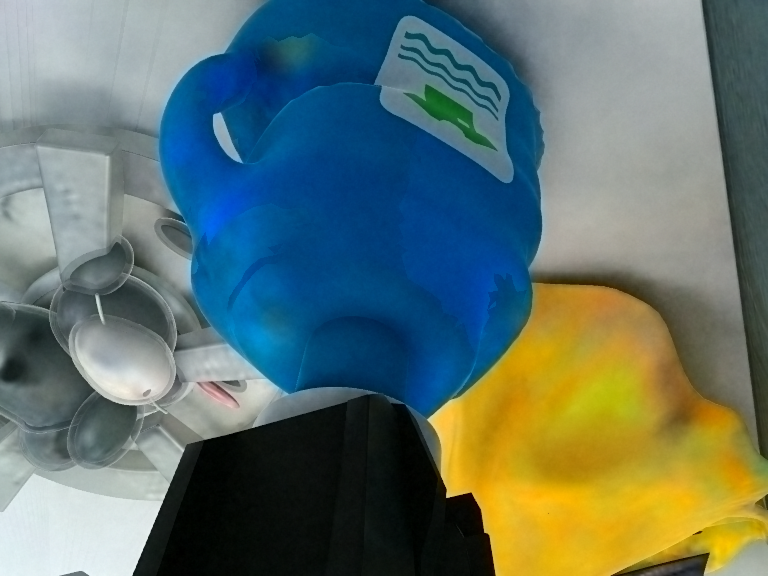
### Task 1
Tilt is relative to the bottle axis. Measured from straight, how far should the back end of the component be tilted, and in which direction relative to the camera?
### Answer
11°, toward the camera

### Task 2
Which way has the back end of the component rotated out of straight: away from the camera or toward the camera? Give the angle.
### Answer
Away from the camera, 11°

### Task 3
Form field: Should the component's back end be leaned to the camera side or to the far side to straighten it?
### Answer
The back end should be leaned 11° to the camera side.
